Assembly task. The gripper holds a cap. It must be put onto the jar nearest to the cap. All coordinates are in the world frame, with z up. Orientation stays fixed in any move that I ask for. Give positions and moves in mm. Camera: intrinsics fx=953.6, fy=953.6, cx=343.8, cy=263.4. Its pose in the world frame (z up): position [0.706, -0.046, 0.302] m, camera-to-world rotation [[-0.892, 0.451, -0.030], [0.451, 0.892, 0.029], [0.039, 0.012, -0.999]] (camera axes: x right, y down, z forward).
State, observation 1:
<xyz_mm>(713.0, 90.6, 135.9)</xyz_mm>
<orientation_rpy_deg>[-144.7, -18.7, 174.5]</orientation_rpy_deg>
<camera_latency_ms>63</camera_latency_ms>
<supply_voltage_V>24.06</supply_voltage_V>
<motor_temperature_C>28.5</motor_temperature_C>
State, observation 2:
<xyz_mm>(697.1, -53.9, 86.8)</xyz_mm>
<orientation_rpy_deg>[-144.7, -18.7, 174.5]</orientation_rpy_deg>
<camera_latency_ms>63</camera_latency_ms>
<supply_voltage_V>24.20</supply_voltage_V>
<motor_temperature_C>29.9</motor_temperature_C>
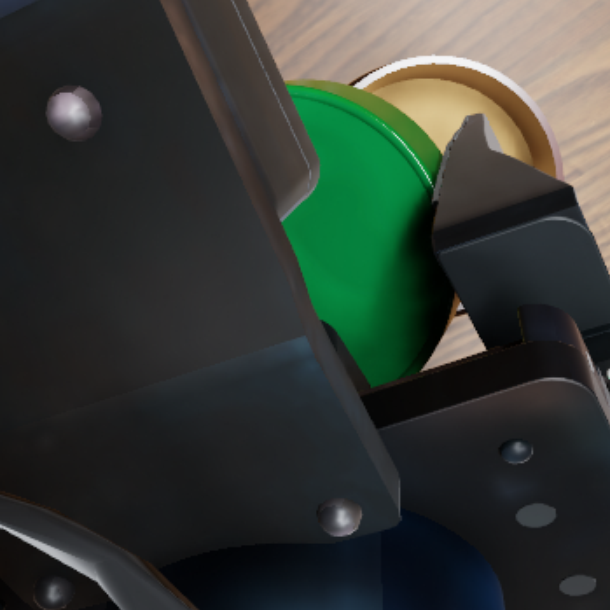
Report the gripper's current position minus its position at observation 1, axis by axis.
(-15.9, -144.5, -49.1)

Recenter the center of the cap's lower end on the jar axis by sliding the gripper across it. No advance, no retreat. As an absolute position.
(664.4, -53.0, 86.8)
